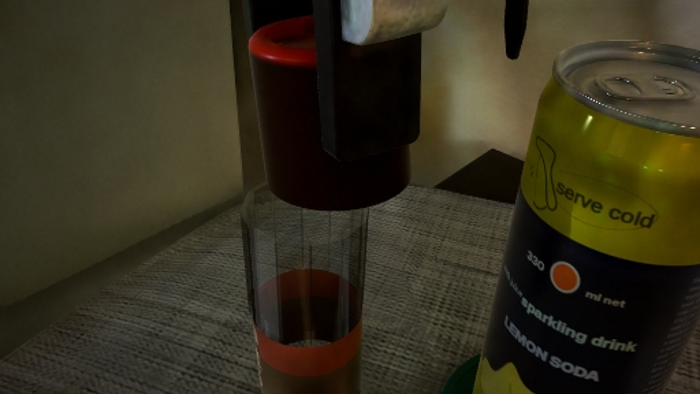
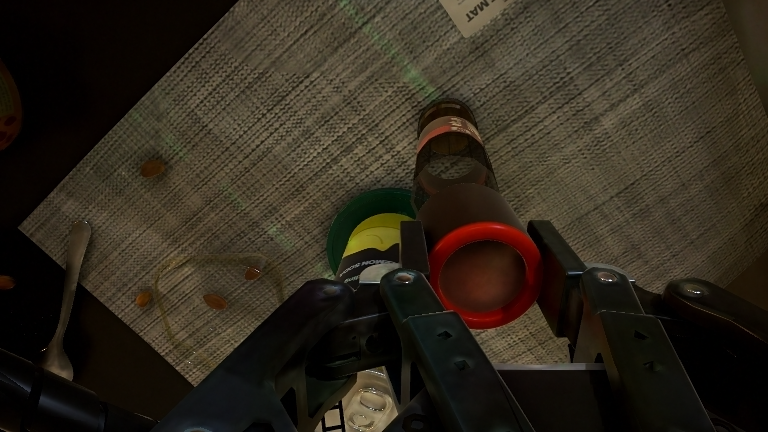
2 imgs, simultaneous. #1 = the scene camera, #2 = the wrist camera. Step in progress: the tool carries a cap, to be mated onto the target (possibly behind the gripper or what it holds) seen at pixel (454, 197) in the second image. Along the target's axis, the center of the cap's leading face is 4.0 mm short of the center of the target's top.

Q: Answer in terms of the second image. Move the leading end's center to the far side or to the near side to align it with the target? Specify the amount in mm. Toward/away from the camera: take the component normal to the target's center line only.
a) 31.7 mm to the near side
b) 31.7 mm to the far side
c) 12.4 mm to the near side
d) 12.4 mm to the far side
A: c

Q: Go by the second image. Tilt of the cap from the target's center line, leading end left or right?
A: Left

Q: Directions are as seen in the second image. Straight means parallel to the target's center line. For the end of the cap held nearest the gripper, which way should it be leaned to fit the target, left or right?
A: left

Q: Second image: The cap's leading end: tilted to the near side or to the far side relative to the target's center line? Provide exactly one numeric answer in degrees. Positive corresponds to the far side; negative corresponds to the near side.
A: 0

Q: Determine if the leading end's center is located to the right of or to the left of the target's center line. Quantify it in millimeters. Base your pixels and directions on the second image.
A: 2.8 mm right

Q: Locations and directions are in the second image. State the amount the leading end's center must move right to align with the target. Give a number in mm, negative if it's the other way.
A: -2.8

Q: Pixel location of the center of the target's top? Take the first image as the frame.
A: (305, 206)

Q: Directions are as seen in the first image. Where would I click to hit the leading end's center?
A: (339, 174)

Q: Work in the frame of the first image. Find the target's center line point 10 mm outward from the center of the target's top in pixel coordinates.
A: (305, 173)

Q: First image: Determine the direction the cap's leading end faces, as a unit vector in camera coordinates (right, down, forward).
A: [0.03, 0.86, 0.50]

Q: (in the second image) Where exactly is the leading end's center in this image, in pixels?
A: (464, 231)

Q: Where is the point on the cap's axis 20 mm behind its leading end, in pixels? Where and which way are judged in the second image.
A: (472, 256)

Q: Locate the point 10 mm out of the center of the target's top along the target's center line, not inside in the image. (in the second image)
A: (454, 208)

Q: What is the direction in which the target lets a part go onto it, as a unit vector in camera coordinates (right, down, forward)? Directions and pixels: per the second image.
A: [0.10, -0.41, 0.91]

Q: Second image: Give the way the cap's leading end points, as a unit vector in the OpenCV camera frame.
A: [0.01, -0.39, 0.92]

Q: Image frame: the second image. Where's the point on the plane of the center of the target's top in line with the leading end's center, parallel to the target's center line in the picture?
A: (463, 227)

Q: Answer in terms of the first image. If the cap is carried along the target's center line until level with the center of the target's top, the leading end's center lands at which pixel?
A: (338, 186)
